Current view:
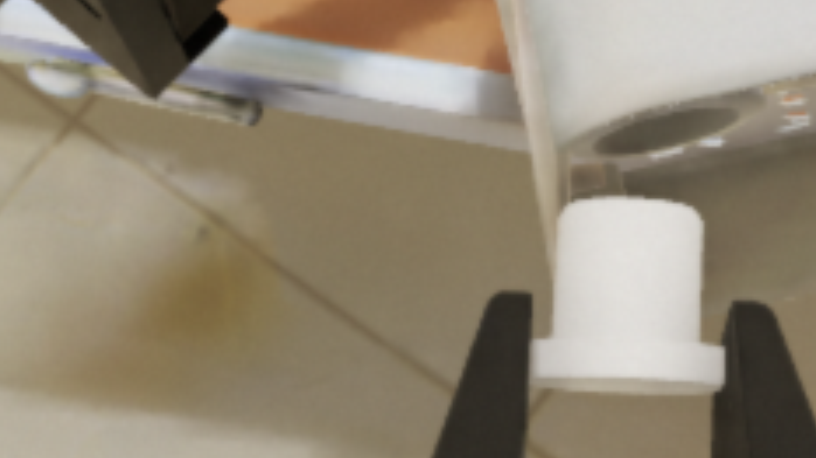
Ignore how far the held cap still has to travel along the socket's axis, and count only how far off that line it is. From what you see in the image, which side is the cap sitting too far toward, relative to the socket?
The left

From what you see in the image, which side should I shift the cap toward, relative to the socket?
The right

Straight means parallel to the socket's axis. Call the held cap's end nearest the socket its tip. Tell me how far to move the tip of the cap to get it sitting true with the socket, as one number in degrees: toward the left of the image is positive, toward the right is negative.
15°
